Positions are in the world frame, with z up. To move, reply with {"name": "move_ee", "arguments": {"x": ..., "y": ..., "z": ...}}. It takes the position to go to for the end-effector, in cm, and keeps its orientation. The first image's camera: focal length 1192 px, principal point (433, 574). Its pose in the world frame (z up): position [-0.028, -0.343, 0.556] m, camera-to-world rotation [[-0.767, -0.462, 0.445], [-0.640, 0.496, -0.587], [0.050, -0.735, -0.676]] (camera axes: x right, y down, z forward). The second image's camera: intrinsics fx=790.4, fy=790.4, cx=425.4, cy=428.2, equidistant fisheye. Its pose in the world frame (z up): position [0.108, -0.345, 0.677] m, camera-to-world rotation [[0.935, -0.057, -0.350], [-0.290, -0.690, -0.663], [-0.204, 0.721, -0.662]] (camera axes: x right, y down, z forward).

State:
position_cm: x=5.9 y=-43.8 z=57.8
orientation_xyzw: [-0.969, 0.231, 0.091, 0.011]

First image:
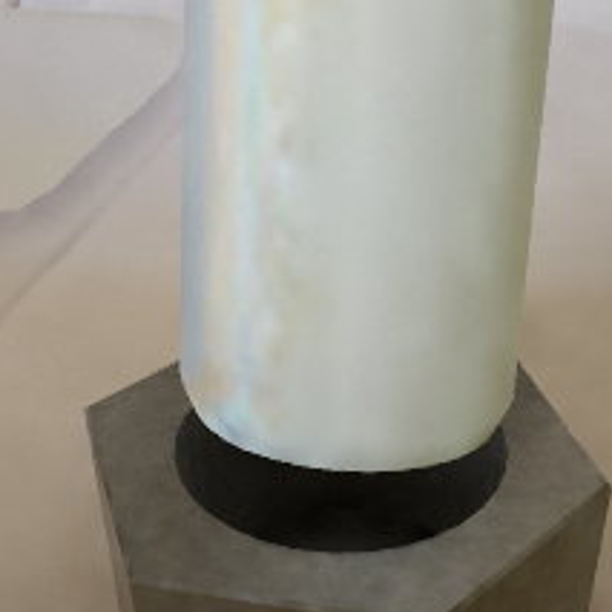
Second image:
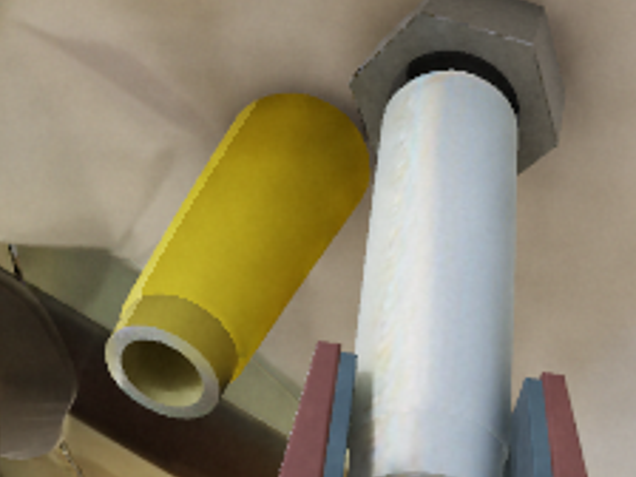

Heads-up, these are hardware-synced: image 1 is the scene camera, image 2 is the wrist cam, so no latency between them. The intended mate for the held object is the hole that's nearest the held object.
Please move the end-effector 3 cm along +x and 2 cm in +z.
{"name": "move_ee", "arguments": {"x": 8.9, "y": -43.8, "z": 59.8}}
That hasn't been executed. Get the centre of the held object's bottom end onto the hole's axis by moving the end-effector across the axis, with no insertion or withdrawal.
{"name": "move_ee", "arguments": {"x": 5.9, "y": -43.7, "z": 57.8}}
